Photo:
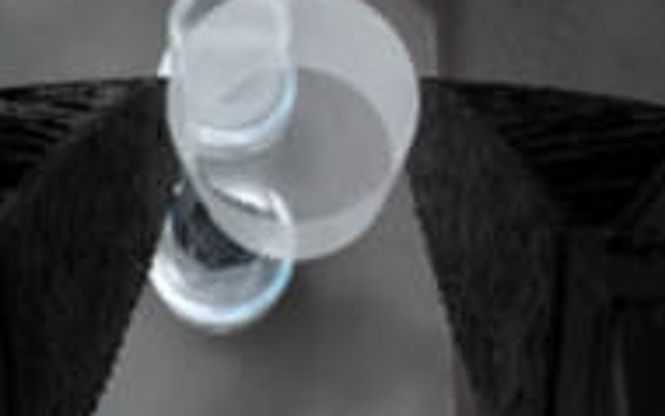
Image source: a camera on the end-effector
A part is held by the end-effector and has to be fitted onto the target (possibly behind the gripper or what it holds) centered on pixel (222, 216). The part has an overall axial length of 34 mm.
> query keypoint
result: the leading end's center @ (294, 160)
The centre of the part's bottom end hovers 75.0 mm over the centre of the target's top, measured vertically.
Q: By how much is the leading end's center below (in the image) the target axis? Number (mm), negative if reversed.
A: 6.3
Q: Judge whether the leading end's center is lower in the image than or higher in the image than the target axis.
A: Lower
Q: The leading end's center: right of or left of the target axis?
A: Right
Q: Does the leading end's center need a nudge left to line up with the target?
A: Yes
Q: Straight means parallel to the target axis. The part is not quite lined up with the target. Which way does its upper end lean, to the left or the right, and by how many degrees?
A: To the left, 4.8°
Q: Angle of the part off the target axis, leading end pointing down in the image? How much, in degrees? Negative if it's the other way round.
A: -1.7
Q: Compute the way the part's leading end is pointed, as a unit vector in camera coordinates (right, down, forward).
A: [-0.06, 0.34, 0.94]
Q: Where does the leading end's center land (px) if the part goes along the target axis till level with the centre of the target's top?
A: (268, 244)
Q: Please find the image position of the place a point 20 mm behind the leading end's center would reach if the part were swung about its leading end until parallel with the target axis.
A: (306, 122)
